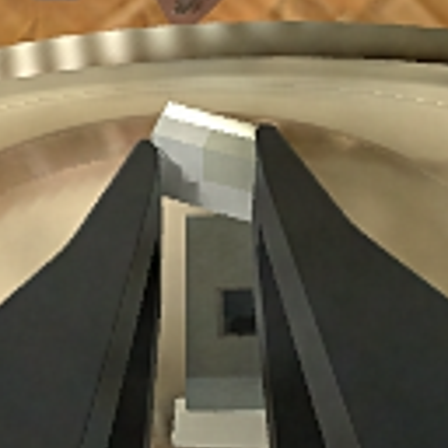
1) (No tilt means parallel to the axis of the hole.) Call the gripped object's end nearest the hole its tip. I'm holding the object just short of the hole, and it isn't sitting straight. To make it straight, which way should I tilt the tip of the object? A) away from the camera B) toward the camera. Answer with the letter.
B
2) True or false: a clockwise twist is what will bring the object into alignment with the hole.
False
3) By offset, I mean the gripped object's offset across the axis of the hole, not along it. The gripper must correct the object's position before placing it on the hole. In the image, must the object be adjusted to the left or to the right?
To the right
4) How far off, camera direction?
2 mm too far from the camera.
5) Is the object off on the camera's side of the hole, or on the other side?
the other side
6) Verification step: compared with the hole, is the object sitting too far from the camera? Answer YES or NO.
YES
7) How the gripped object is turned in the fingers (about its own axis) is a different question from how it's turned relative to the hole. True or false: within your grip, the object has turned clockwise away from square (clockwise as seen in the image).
True
